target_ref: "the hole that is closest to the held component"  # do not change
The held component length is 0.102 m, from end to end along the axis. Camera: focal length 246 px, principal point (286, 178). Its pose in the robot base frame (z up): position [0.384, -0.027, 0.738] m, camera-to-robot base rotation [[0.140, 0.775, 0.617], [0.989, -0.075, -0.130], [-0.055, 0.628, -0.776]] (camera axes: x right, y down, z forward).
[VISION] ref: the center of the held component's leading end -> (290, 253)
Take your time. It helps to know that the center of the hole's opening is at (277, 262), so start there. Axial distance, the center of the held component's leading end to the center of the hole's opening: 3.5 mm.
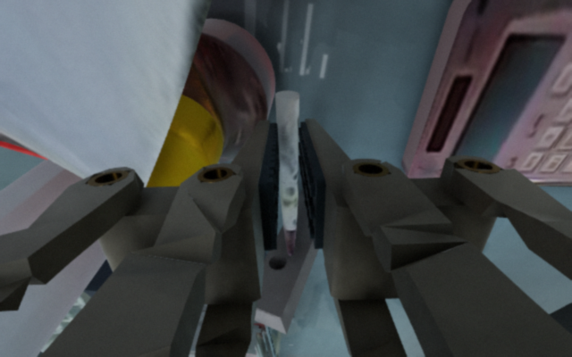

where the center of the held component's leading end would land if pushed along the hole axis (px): (291, 256)

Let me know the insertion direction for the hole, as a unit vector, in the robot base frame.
[1.00, 0.00, 0.00]

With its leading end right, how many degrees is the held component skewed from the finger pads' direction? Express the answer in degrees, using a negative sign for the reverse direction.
0

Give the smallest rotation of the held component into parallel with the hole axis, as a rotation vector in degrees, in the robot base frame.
[0, 0, 7]
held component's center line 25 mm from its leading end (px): (290, 227)

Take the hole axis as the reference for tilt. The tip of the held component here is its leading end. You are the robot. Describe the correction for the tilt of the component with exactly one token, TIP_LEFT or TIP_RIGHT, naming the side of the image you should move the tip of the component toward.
TIP_RIGHT

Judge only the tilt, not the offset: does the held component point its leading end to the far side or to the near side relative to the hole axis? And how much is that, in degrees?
2 degrees to the far side

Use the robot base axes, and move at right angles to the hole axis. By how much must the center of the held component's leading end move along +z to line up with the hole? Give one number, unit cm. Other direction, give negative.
0.37
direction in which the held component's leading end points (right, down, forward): [0.02, 0.78, 0.63]

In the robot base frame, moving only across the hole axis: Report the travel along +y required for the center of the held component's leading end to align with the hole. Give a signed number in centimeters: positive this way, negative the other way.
-0.85
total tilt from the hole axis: 7 degrees
